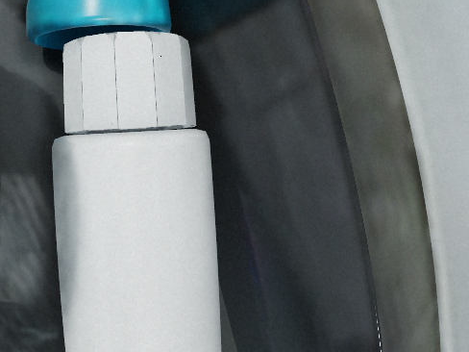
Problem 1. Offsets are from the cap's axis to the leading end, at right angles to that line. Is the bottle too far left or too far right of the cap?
right
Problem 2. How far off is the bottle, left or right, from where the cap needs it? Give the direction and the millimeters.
6.8 mm right
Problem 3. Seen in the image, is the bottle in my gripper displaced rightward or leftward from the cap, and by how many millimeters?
Rightward, 6.8 mm
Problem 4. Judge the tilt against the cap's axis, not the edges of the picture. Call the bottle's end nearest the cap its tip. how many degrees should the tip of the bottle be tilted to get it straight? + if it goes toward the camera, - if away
+3°
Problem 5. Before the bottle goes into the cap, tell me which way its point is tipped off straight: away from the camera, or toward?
Away
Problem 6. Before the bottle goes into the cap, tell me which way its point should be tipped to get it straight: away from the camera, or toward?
Toward
